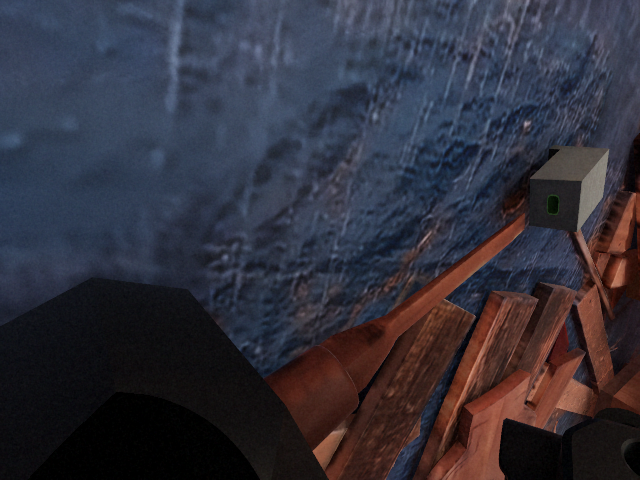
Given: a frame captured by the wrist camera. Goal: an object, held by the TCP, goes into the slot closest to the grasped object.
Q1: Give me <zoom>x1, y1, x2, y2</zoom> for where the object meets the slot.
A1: <zoom>440, 140, 570, 270</zoom>
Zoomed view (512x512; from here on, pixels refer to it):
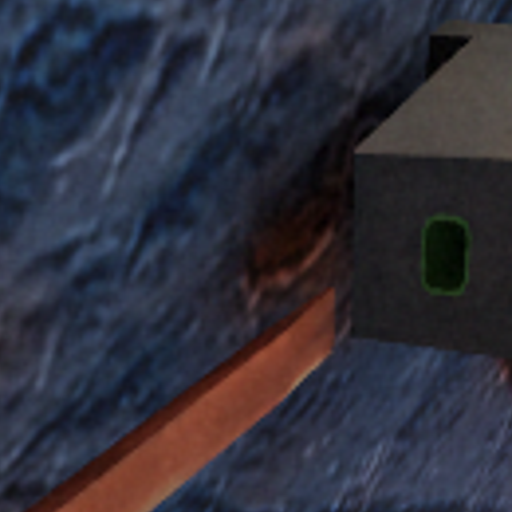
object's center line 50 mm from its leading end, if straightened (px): (154, 510)
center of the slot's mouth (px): (445, 255)
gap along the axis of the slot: 34.9 mm
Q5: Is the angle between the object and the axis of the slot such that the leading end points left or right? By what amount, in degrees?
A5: right, 7°
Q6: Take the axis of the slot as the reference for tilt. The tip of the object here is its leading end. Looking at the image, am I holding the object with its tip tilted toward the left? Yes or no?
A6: No
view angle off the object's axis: 40°
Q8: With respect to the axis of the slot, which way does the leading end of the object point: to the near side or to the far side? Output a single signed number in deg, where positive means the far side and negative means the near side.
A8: -5
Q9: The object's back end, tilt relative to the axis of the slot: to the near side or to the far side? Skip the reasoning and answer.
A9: far side
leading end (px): (331, 319)
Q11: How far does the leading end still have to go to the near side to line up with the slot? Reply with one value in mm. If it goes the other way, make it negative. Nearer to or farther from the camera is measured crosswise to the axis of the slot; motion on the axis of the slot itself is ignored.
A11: -4.2
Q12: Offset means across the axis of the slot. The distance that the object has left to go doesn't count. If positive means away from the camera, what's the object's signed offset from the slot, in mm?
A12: -4.2 mm
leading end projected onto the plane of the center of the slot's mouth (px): (427, 215)
